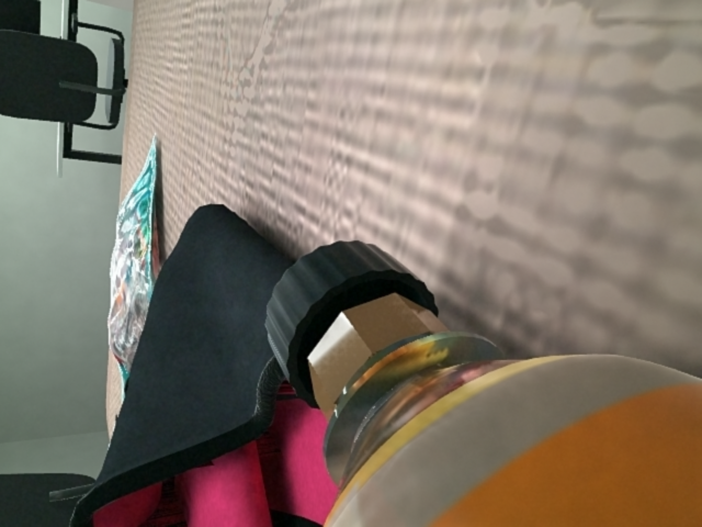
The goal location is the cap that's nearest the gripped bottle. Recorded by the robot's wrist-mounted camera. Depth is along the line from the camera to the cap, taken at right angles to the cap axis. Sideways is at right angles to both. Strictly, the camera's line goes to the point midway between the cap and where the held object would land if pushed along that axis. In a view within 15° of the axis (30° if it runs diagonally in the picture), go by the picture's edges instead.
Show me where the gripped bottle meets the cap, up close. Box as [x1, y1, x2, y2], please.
[240, 187, 580, 527]
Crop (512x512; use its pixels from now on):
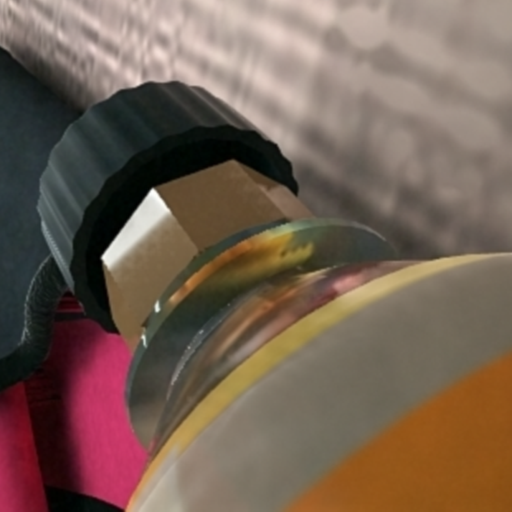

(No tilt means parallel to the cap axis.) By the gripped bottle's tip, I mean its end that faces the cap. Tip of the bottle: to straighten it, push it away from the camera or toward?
Away

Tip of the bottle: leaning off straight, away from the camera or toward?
Toward

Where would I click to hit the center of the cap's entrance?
x=191, y=238

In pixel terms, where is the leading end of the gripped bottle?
x=200, y=252

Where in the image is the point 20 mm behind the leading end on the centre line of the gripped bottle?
x=287, y=372

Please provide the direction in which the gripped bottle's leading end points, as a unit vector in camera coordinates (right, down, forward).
[-0.41, -0.48, 0.78]

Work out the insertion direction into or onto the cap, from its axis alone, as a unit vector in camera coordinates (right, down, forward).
[-0.42, -0.43, 0.80]

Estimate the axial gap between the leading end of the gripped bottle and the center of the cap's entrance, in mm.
2.7

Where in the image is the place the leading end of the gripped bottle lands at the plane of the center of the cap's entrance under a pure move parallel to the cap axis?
x=190, y=240

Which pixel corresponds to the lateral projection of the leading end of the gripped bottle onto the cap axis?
x=201, y=250
